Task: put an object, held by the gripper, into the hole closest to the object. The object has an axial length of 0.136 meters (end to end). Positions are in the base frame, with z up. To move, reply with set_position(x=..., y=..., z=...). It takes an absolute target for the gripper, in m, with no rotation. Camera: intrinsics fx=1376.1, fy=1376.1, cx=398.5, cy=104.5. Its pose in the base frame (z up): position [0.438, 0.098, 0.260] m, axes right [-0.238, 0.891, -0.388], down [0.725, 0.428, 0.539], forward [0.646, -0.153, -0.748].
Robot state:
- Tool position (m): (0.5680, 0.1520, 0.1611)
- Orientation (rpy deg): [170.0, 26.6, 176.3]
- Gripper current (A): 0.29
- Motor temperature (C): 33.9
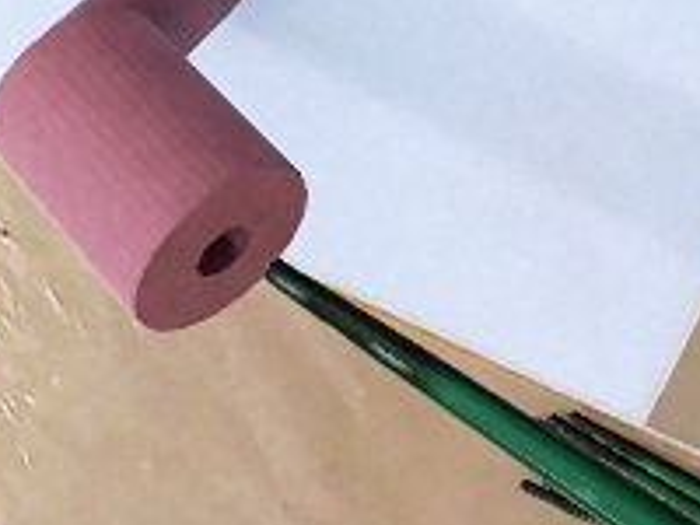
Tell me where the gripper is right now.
(0.5680, 0.1520, 0.1611)

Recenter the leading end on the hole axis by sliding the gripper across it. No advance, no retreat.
set_position(x=0.5719, y=0.1517, z=0.1617)
